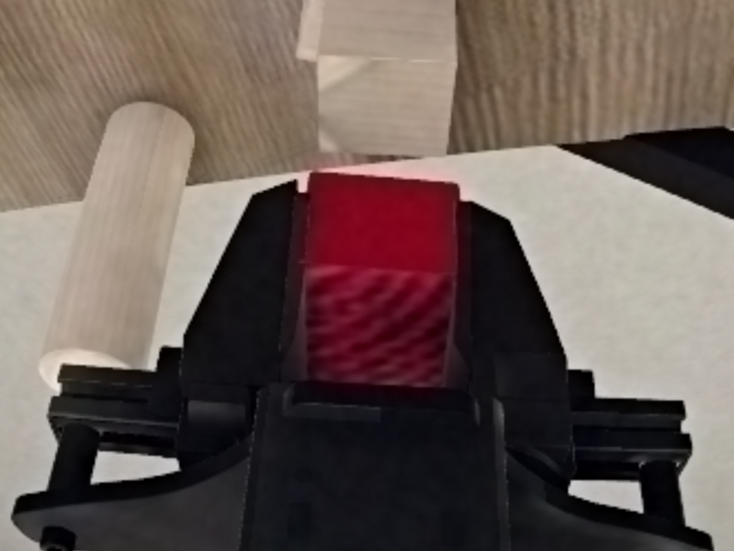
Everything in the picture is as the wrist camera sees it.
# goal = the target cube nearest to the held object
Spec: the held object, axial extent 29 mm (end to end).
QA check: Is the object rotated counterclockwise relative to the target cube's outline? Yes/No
No
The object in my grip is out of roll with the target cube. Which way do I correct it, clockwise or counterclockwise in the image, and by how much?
Counterclockwise, by 2.4°.
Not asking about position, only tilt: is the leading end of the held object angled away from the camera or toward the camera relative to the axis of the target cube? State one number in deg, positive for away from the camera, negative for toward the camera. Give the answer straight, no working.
17.7
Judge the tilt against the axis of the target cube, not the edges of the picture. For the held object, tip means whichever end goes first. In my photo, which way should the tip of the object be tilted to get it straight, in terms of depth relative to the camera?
Toward the camera
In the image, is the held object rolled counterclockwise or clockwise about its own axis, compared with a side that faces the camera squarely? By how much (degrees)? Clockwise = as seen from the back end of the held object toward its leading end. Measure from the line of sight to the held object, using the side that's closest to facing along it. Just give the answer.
clockwise, 2.7 degrees
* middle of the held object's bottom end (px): [378, 239]
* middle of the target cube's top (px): [384, 110]
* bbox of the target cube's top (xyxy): [315, 56, 458, 159]
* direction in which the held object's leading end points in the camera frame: [-0.01, -0.60, 0.80]
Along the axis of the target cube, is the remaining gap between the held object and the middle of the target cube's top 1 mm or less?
no
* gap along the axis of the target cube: 36.8 mm
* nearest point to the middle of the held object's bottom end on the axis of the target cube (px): [378, 240]
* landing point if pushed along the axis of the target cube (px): [384, 110]
